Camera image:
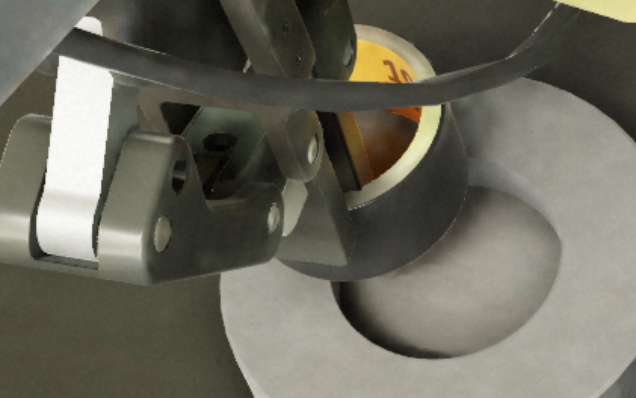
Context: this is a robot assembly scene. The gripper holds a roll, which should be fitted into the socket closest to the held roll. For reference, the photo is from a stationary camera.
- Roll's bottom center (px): (357, 185)
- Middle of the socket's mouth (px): (443, 255)
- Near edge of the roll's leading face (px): (387, 275)
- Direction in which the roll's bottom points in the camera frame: [0.16, 0.56, 0.81]
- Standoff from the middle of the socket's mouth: 2 mm
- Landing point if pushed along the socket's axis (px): (359, 189)
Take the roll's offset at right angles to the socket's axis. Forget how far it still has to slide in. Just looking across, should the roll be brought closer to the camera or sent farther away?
closer
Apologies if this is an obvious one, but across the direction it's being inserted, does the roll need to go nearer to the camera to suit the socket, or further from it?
nearer
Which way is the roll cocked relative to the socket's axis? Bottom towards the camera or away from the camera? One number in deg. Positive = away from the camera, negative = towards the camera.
-1
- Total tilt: 1 deg
